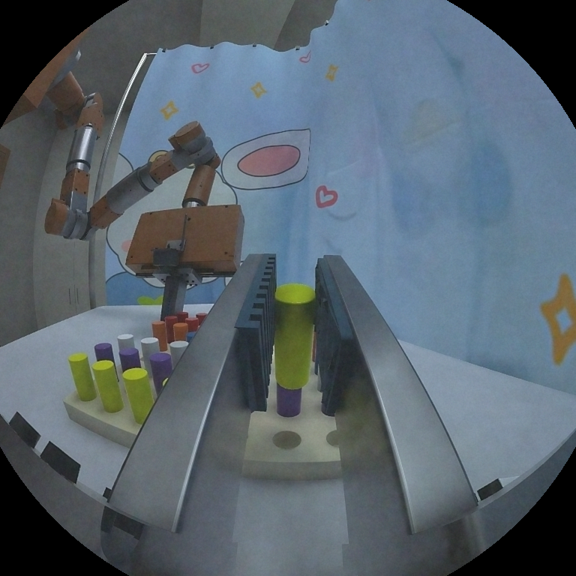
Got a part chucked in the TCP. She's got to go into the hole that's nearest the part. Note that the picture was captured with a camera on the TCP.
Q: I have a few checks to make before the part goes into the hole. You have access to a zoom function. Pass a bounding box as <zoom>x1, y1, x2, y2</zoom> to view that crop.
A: <zoom>150, 180, 440, 470</zoom>
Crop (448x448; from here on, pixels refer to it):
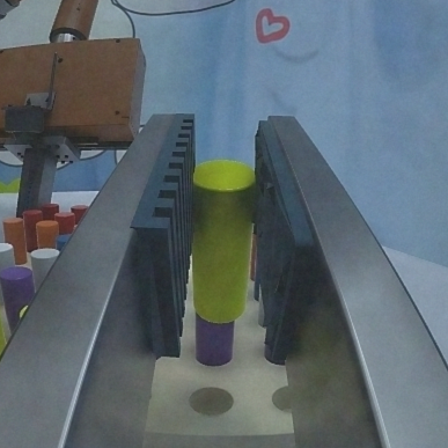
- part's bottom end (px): [219, 304]
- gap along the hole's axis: 36.6 mm
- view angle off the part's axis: 42°
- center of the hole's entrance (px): [211, 400]
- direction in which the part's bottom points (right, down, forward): [-0.01, 0.90, 0.44]
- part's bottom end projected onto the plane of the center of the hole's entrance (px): [217, 400]

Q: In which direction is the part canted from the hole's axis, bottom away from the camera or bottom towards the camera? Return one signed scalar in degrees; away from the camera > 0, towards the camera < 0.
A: 21

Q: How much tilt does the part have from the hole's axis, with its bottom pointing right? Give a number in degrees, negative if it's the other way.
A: 0
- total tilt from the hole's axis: 21°
